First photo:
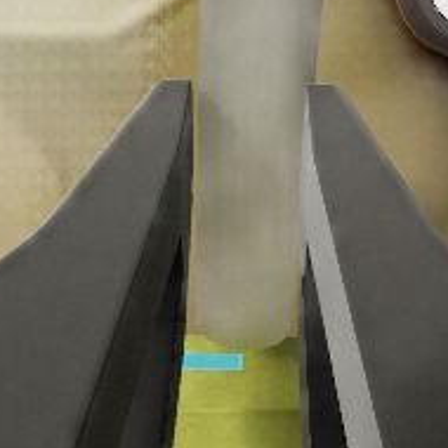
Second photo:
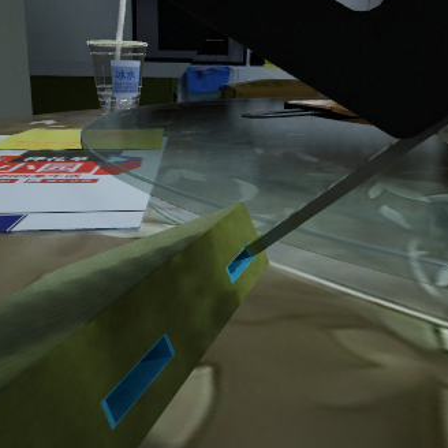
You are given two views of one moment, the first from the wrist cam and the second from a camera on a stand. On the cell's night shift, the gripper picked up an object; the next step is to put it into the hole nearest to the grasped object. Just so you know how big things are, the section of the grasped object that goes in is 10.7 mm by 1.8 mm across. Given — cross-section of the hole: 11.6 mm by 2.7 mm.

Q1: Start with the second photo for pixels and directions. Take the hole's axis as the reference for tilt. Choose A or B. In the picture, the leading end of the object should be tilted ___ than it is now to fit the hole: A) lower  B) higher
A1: B
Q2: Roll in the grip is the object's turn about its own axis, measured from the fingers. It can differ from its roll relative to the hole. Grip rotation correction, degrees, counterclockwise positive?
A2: +3°
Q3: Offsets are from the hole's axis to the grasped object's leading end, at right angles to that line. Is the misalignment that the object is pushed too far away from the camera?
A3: No
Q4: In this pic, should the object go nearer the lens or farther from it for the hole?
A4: Farther
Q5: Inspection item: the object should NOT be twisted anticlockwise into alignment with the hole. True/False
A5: False
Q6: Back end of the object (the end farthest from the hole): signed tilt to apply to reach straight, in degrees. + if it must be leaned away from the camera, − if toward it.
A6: 5°
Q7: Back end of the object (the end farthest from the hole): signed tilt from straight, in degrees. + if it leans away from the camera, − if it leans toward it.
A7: -5°
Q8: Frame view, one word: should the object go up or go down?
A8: down
